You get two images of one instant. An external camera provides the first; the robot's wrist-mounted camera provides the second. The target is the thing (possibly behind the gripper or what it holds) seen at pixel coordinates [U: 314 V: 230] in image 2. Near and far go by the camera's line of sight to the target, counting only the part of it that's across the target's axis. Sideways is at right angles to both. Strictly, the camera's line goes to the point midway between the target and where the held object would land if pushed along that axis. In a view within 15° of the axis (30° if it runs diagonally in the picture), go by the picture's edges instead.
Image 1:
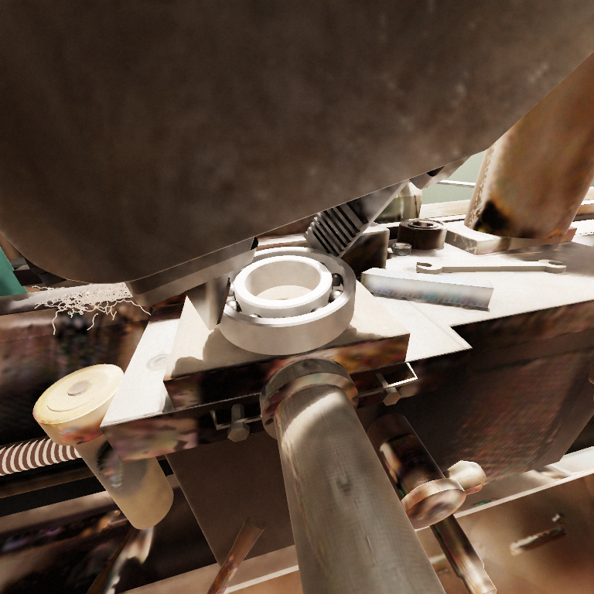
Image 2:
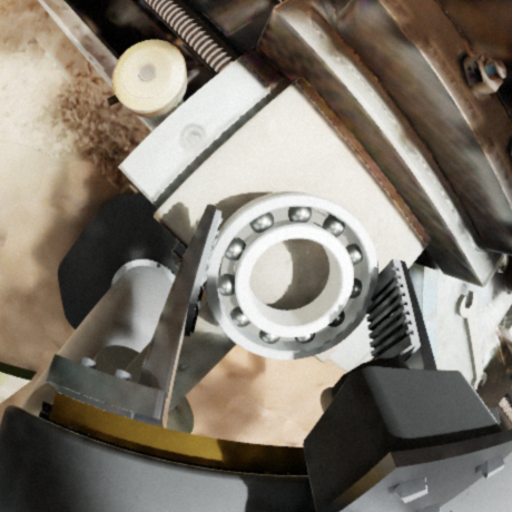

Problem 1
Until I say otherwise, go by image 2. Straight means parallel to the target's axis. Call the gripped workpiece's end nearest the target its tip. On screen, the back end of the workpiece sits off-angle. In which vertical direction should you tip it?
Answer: Up
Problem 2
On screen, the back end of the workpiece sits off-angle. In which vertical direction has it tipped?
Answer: Down
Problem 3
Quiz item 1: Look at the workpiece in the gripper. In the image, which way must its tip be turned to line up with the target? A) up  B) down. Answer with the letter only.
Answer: B
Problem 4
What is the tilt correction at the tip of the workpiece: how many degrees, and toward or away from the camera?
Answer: 3° toward the camera
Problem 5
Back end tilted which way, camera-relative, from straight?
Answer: Toward the camera.
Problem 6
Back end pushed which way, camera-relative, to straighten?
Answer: Away from the camera.
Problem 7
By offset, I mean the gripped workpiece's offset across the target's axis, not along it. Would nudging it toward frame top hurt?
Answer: No
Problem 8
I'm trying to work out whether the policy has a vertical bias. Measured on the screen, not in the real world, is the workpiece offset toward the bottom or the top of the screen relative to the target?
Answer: Bottom
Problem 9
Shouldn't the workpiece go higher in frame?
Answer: Yes
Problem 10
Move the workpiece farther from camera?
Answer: Yes
